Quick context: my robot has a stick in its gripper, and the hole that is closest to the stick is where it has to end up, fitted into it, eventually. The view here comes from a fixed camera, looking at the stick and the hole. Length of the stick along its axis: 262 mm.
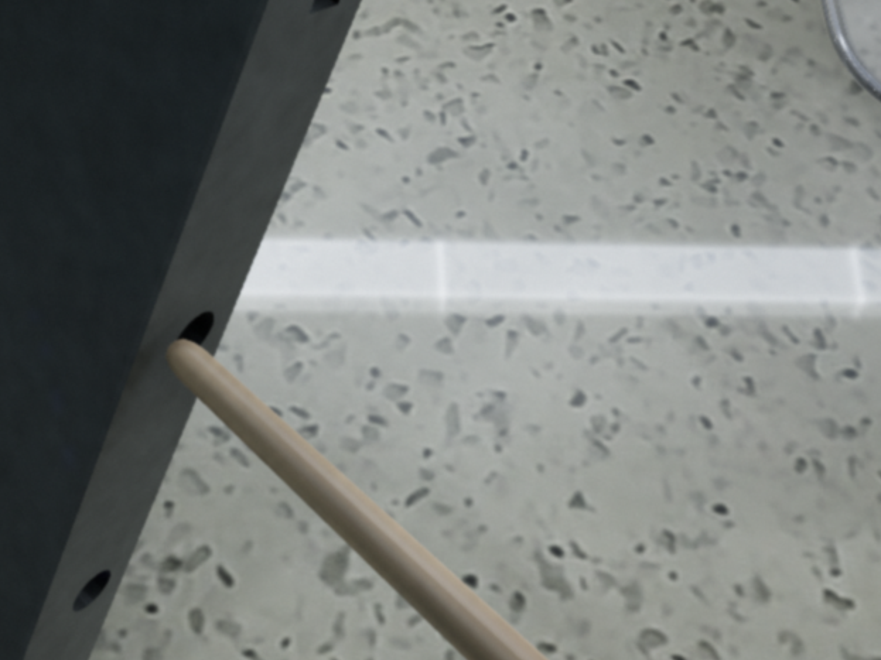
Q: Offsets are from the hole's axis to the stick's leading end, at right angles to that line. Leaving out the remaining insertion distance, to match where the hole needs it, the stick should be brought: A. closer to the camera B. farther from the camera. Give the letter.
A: B
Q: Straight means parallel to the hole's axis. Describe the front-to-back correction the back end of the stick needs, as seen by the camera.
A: Leaning toward the camera
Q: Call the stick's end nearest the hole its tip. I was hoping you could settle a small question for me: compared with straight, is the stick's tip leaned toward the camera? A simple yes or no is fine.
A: Yes
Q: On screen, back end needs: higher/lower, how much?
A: Higher, 4°
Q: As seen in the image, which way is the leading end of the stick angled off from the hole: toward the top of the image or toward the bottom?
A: top
